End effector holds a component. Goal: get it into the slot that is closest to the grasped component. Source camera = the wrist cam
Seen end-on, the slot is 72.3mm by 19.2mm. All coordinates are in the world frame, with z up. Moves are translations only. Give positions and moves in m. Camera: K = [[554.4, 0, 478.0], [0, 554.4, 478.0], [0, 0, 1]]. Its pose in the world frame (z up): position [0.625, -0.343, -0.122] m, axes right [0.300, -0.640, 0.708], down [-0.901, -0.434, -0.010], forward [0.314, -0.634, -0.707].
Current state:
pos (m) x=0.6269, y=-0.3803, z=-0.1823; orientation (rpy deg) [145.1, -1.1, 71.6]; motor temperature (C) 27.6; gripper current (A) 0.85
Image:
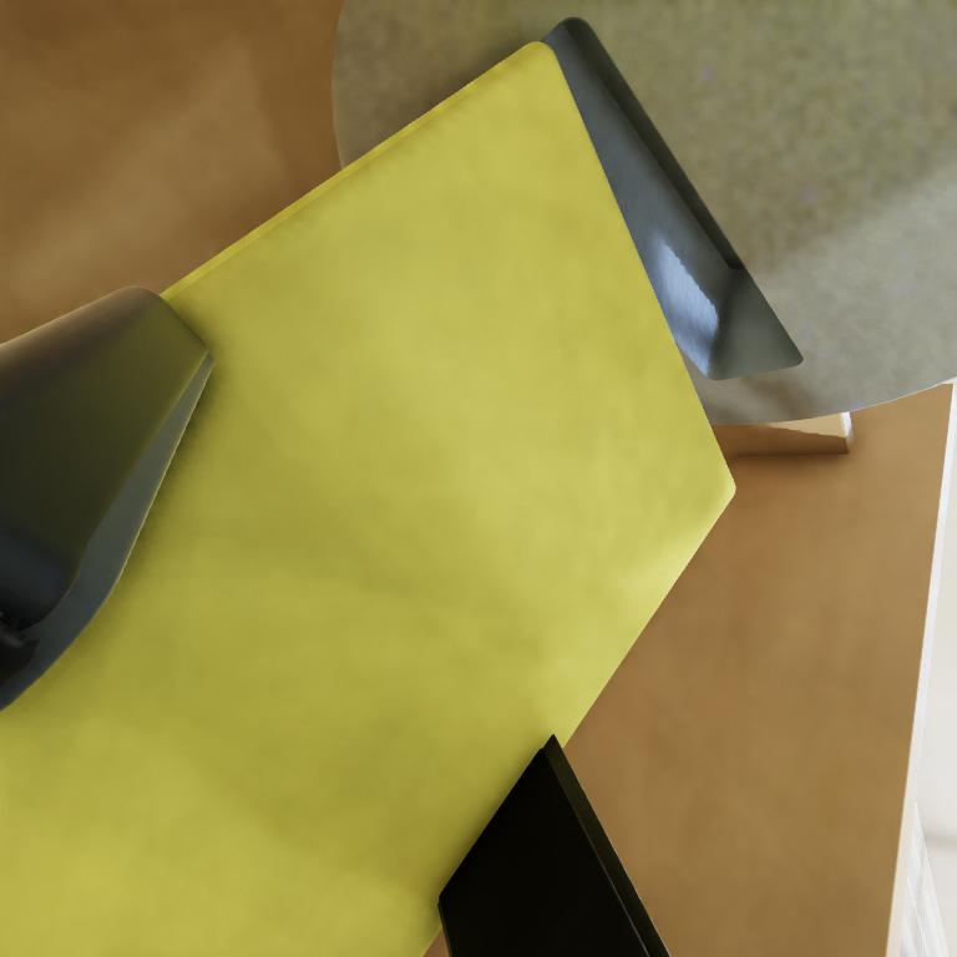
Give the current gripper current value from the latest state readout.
0.85 A
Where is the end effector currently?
x=0.6269, y=-0.3803, z=-0.1823
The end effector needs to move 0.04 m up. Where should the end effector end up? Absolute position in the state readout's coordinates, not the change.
x=0.6269, y=-0.3803, z=-0.1423
